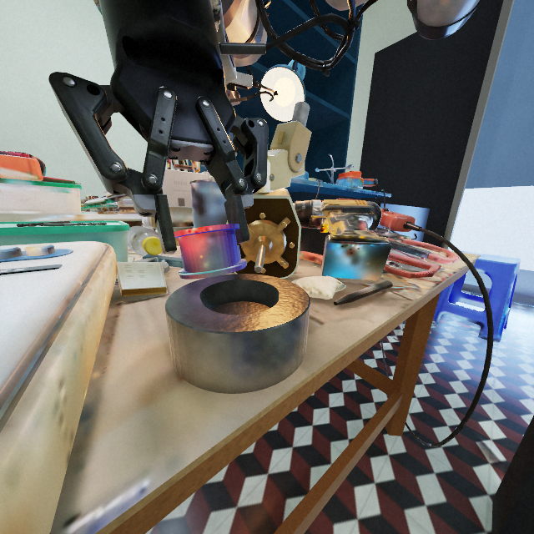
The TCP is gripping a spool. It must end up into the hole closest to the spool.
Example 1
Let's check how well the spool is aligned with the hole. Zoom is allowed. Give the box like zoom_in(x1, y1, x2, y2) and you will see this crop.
zoom_in(140, 160, 370, 390)
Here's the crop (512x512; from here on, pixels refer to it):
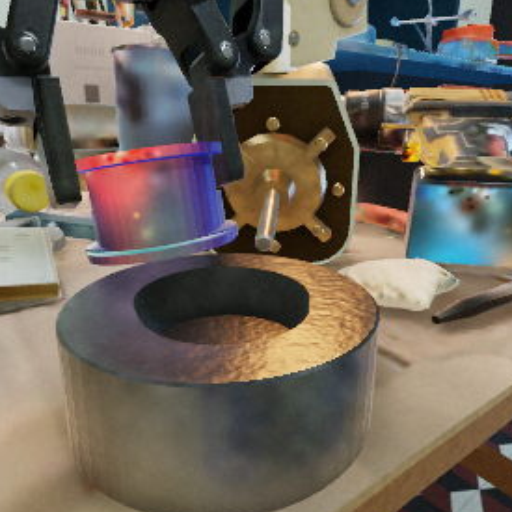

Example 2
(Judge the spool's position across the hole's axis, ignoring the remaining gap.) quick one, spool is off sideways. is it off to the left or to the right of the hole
to the left

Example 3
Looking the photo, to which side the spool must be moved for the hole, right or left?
Right

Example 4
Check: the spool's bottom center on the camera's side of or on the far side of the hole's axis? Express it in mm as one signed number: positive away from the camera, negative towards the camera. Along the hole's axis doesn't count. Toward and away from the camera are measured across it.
30.0

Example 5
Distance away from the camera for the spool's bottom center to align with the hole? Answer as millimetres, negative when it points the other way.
-30.0

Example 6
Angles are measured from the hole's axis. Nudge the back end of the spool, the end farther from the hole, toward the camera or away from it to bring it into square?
Toward the camera

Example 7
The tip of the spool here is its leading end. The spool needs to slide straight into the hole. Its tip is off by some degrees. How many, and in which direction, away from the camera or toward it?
8 degrees, toward the camera.

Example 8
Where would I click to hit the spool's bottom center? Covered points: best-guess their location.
(165, 247)

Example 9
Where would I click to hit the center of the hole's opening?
(224, 297)

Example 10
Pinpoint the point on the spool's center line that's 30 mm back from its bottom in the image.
(149, 164)

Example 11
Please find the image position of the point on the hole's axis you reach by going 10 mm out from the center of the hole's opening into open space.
(224, 267)

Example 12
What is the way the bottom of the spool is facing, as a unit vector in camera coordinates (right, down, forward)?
[0.15, 0.98, 0.15]

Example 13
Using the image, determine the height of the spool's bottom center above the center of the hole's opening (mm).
8.4 mm

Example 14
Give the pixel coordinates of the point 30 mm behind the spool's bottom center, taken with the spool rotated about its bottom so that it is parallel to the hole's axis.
(162, 164)

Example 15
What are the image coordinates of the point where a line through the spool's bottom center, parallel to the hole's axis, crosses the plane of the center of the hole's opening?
(166, 269)

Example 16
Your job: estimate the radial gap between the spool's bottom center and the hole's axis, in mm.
35.5 mm
